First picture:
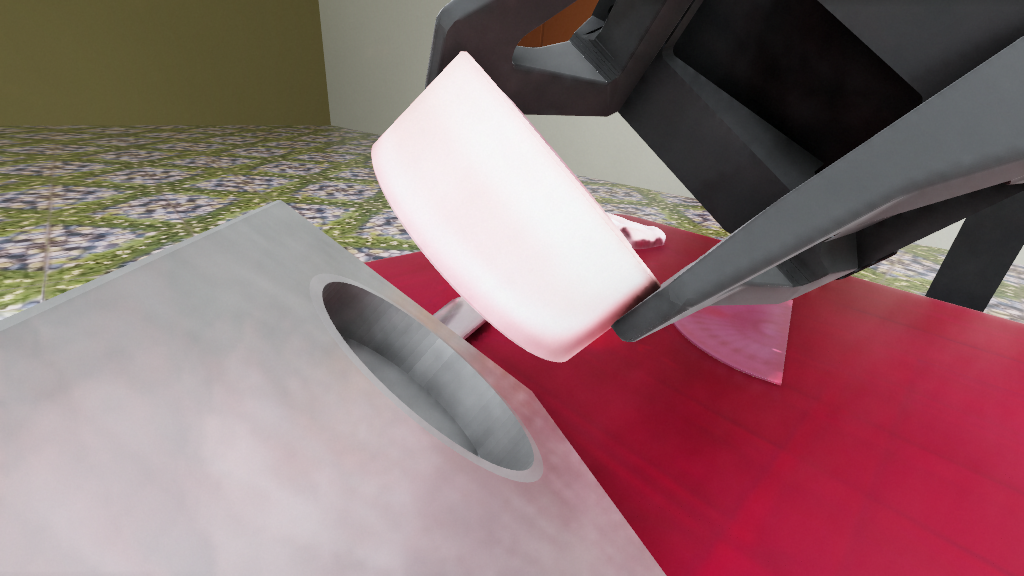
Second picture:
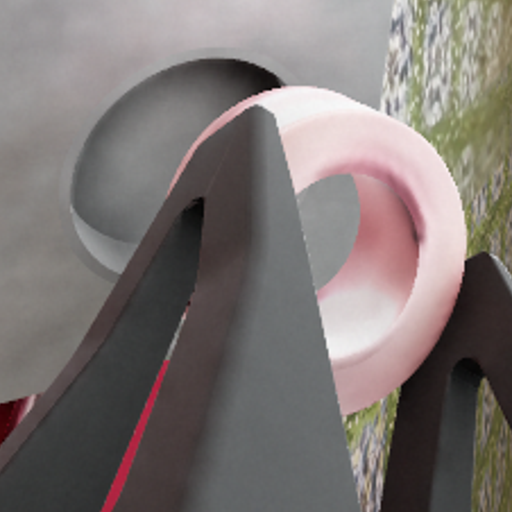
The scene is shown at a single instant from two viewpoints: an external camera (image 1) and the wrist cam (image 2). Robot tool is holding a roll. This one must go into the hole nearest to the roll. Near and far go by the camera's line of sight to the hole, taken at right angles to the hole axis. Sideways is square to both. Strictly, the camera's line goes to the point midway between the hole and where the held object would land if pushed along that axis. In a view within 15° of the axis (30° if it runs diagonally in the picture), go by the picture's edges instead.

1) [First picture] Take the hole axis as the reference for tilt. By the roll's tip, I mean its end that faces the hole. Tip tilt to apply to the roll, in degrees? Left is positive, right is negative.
-8°
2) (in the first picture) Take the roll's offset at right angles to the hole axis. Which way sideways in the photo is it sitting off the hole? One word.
left
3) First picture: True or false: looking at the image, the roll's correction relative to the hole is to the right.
True
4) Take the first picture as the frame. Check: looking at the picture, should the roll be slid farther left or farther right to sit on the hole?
Farther right
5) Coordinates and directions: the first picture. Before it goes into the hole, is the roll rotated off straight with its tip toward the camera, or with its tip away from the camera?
It's rotated with its tip away from the camera.
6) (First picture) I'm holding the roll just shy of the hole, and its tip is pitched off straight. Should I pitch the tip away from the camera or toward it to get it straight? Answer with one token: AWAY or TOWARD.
TOWARD
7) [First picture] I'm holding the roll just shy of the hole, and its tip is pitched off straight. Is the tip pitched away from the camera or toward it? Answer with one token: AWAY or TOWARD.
AWAY
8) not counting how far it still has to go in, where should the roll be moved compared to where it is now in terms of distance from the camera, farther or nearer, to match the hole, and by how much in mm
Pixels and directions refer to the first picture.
farther, 5.7 mm
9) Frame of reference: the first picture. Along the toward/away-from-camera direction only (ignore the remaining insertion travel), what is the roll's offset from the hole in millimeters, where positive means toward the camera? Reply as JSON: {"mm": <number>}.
{"mm": 5.7}
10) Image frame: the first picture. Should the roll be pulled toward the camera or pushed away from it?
pushed
